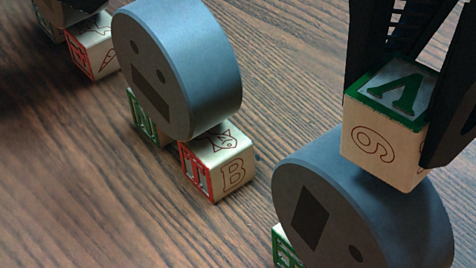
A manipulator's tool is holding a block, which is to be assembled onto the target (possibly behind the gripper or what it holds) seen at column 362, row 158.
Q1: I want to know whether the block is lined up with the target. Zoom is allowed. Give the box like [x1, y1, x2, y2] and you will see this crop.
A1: [256, 10, 476, 230]
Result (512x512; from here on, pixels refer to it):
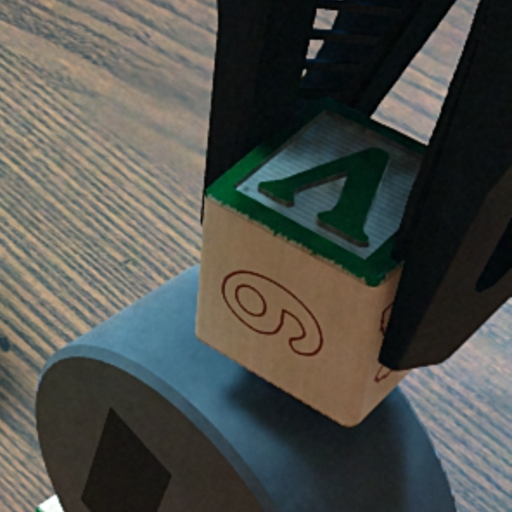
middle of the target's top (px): x=247, y=346
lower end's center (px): x=325, y=330
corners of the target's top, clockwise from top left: x=137, y=364, x=279, y=271, x=356, y=327, x=211, y=427
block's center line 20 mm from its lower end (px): x=339, y=234
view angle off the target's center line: 43°
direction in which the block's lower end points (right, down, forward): [0.05, 0.71, 0.70]
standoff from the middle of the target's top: 13 mm
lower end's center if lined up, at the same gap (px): x=251, y=291
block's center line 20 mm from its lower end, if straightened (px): x=336, y=235
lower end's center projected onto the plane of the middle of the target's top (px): x=318, y=384
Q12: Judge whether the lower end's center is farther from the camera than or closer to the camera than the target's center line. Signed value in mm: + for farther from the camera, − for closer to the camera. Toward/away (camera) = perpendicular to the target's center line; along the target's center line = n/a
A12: -7
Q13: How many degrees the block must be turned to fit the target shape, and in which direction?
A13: 9° clockwise
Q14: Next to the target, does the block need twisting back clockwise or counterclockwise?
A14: clockwise
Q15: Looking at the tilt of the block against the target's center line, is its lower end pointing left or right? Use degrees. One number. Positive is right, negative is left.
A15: -1
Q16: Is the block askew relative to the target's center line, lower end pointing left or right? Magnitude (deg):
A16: 1° left
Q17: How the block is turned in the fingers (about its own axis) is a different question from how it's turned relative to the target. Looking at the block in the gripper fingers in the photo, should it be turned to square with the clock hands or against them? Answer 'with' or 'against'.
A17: with
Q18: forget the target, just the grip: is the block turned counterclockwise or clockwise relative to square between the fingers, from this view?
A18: counterclockwise
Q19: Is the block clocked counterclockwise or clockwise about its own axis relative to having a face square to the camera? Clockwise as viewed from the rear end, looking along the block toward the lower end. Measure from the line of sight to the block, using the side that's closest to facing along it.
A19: clockwise
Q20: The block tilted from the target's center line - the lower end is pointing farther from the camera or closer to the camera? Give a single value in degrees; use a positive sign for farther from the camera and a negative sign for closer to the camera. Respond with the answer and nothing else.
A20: -1
